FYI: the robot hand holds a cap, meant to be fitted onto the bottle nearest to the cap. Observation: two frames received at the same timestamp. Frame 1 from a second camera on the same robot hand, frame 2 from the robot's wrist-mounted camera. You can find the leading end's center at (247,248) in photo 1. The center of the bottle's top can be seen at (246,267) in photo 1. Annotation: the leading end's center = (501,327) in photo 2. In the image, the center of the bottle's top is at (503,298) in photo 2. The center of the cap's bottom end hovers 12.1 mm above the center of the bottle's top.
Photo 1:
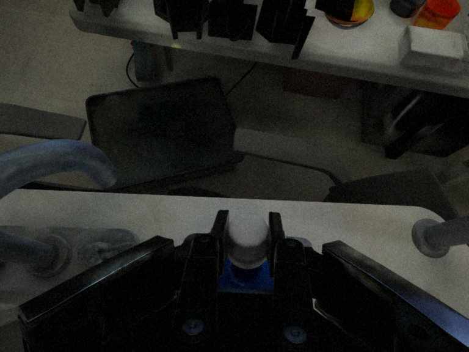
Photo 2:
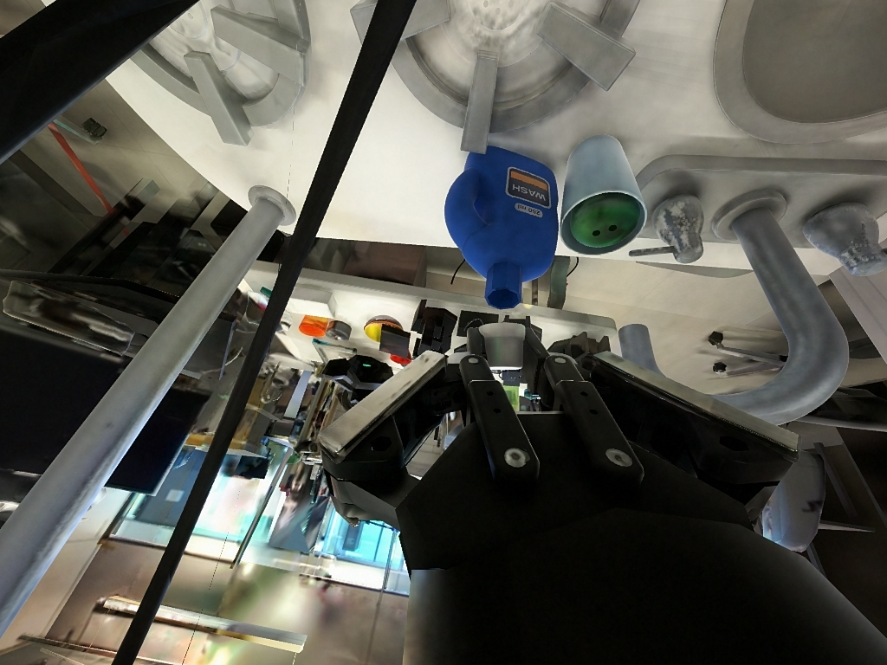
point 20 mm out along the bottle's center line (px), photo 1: (251,265)
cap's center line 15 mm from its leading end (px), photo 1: (247,235)
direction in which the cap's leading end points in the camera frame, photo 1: [0.01, 0.65, 0.76]
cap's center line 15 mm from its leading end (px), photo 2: (502,354)
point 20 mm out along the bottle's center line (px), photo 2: (501,329)
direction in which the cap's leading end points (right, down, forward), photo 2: [0.02, -0.98, 0.19]
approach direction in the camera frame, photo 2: [0.15, -0.85, 0.50]
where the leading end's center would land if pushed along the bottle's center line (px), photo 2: (502,309)
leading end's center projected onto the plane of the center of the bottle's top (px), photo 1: (244,251)
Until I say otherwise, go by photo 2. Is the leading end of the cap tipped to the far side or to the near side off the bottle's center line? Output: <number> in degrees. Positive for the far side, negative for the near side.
-20
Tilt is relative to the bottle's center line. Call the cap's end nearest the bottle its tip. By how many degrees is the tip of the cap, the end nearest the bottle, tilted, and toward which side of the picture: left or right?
5° to the left
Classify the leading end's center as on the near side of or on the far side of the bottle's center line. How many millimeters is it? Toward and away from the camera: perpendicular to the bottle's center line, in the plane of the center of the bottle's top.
10 mm to the far side
